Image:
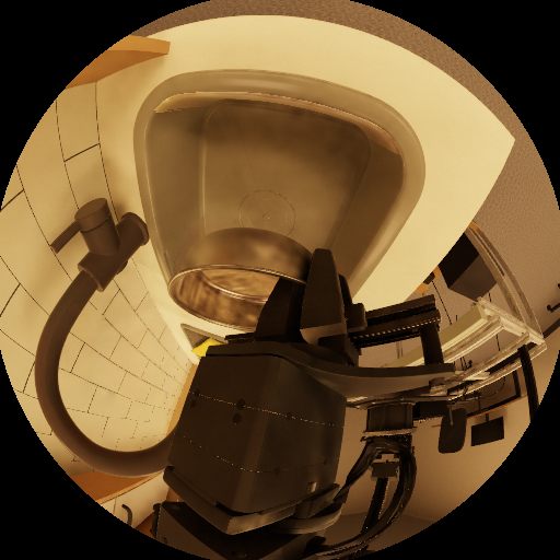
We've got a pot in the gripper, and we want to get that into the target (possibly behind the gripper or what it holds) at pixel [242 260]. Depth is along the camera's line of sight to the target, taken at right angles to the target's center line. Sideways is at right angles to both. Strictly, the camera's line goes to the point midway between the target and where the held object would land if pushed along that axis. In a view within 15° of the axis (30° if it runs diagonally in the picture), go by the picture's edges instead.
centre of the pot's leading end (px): (253, 270)
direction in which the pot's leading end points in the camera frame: [0.06, -0.87, 0.49]
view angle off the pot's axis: 59°
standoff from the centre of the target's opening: 11.2 mm
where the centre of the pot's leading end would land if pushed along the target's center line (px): (257, 259)
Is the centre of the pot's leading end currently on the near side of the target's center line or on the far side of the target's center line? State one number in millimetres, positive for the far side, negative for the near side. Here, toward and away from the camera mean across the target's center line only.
-7.6
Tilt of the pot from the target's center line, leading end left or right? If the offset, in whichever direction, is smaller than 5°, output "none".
left
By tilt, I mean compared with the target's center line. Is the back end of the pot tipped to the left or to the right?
right
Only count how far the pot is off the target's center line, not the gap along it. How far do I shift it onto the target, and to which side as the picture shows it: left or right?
9.9 mm to the left
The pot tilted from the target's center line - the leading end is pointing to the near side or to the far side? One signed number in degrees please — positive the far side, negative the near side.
-9
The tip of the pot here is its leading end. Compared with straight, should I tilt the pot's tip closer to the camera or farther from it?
Farther from the camera.
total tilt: 15°
